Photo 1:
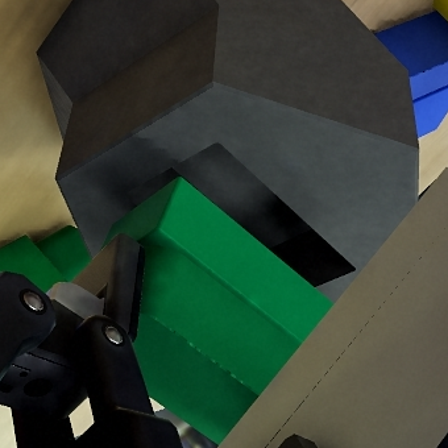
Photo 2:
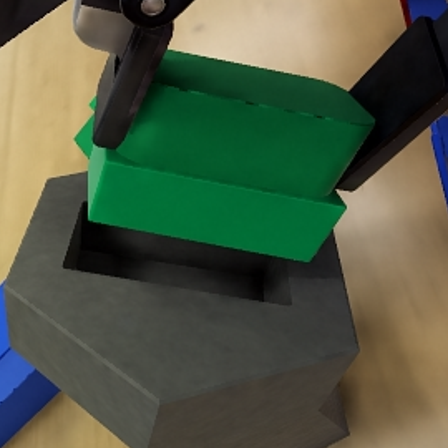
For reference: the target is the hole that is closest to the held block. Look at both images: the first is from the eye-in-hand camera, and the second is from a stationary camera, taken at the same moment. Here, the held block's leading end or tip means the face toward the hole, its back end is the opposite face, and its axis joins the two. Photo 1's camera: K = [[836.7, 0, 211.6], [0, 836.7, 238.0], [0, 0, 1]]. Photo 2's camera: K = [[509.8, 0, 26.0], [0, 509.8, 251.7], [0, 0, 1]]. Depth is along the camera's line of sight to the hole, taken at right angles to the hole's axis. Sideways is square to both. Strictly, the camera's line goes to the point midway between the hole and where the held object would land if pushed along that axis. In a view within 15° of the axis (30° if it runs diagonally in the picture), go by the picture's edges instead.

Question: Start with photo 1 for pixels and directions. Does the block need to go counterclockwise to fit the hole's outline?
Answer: No
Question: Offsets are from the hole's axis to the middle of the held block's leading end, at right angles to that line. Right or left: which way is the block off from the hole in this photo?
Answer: It's off to the left.
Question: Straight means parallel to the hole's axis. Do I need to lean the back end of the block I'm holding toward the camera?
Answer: No.
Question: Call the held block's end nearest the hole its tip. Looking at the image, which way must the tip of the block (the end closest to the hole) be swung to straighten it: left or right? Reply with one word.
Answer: left
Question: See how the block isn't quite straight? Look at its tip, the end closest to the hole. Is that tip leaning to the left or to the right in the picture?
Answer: Right
